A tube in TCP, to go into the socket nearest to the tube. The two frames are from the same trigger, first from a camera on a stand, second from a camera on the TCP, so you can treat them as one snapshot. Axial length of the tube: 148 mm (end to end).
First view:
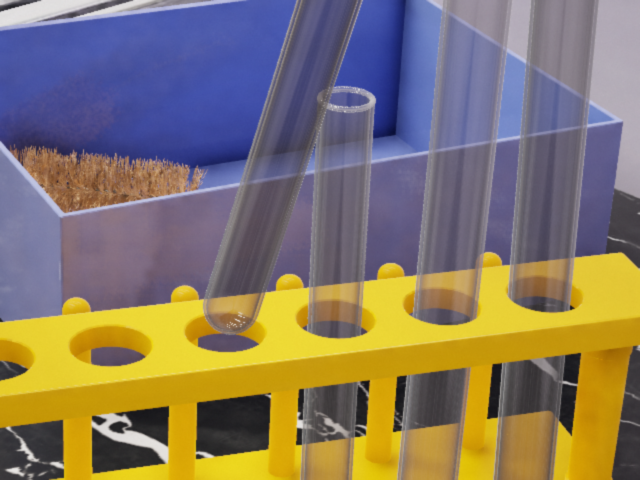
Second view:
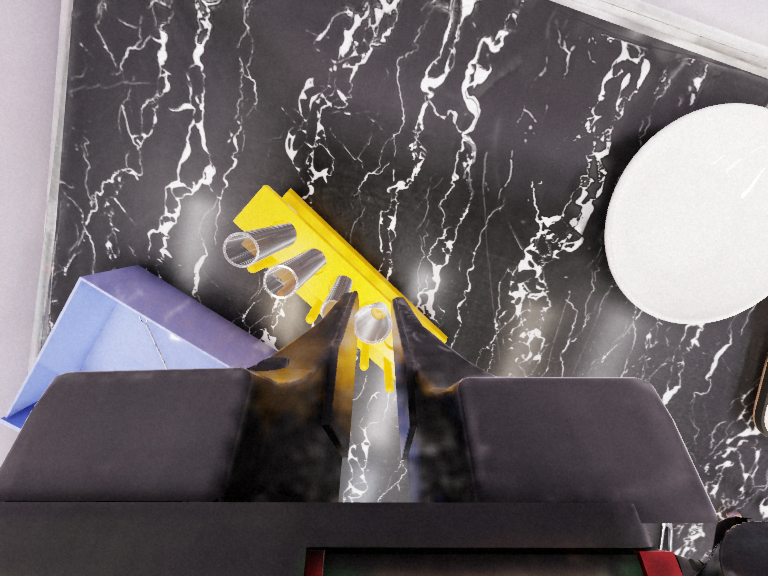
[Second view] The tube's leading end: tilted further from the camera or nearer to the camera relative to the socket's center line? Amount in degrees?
14° further
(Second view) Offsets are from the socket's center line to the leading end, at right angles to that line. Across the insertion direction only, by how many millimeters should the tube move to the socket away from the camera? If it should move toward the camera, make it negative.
+4 mm
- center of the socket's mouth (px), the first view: [225, 331]
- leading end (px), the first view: [224, 328]
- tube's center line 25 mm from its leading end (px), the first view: [248, 252]
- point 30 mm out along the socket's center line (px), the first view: [228, 233]
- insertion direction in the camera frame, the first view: [-0.05, 0.89, 0.45]
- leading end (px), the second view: [379, 311]
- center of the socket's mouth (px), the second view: [369, 313]
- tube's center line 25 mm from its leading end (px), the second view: [378, 312]
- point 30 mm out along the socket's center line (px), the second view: [369, 325]
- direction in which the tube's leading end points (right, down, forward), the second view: [0.00, 0.03, 1.00]
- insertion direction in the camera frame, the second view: [-0.03, -0.22, 0.98]
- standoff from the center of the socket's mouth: 6 mm
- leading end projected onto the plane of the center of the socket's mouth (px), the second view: [379, 309]
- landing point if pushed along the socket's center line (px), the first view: [223, 347]
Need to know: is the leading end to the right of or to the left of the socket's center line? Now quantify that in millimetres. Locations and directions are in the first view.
0 mm
